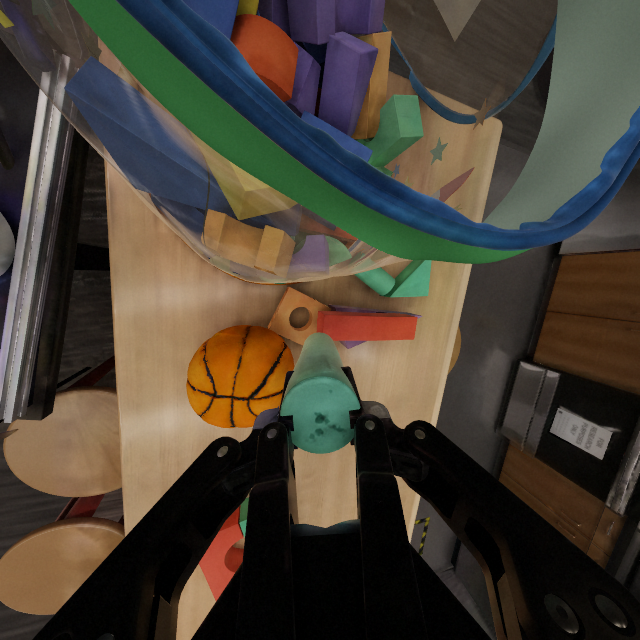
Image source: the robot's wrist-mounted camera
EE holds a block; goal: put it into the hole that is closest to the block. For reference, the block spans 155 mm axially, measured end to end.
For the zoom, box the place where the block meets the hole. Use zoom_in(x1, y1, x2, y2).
zoom_in(240, 290, 410, 460)
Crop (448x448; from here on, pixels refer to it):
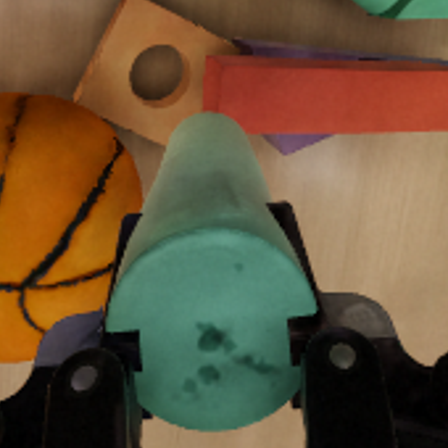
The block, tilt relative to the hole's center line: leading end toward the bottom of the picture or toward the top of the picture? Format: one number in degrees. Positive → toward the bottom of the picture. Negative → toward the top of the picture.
7
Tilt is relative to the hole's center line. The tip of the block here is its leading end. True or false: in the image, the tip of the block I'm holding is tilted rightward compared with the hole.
True
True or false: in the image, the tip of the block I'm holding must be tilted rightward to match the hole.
False
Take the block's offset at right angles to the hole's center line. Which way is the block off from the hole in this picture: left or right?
right
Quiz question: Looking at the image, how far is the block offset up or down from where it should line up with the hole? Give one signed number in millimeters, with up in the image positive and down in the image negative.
-16.7 mm
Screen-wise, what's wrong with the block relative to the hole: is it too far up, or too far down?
It's too far down on the screen.
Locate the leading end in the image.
(208,152)
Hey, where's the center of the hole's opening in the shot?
(161,76)
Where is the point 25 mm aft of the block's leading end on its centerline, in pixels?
(208,165)
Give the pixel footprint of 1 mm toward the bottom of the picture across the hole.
1.6
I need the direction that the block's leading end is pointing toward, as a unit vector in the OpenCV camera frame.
[0.00, -0.07, 1.00]
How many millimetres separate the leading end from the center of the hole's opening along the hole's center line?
Unclear from this far: about 74 to 109 mm. A closer look would help.
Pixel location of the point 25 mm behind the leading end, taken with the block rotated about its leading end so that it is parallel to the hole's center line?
(225,172)
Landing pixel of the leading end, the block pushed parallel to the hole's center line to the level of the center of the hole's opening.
(167,103)
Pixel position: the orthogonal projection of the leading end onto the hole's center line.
(200,117)
